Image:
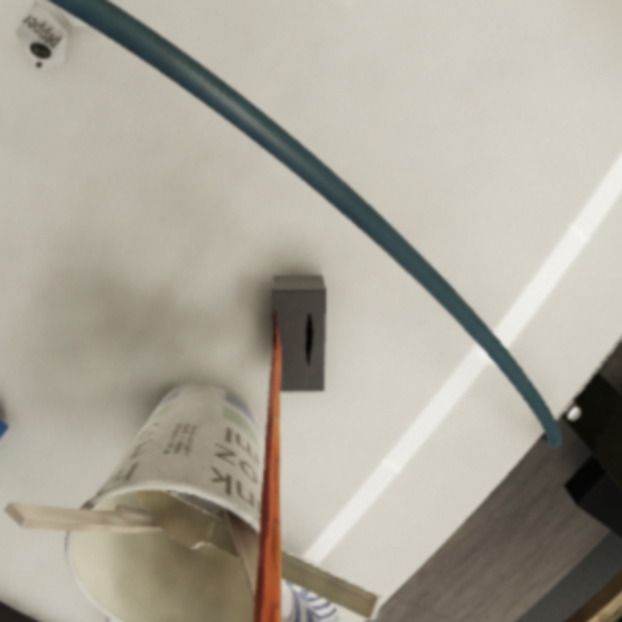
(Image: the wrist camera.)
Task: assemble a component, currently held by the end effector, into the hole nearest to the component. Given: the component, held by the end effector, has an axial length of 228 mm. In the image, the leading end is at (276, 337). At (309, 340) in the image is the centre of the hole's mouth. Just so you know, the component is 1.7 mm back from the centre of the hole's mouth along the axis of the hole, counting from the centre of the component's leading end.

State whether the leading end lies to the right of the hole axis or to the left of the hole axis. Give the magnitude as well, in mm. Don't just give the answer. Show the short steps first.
Leading end at (276, 337), hole at (309, 340)
Gap along the axis ≈ 1.7 mm
Pushed straight in, it lands at (277, 336)
Its miss has a component of 32.3 px left
Scale that way ≈ 2.15 px/mm
Offset = 32.3 / 2.15 = 15.0 mm
Final answer: Left, 15.0 mm
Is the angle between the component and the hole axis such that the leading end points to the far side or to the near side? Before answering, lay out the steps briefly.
If it were straight, the component would be seen about 21° from end-on
It's seen about 19° from end-on
Its tail end leans 21 - 19 = 2° to the near side, so its leading end points to the far side
Final answer: Far side
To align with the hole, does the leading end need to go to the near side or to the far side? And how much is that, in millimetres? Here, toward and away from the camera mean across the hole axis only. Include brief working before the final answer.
Leading end at (276, 337), hole at (309, 340)
Gap along the axis ≈ 1.7 mm
Pushed straight in, it lands at (277, 336)
Its miss has a component of 6.2 px to the near side
Scale that way ≈ 2.01 px/mm
Offset = 6.2 / 2.01 = 3.1 mm
Final answer: Far side, 3.1 mm
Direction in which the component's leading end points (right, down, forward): [-0.02, -0.42, 0.91]
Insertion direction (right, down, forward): [-0.02, -0.45, 0.89]
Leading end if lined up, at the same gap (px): (309, 342)
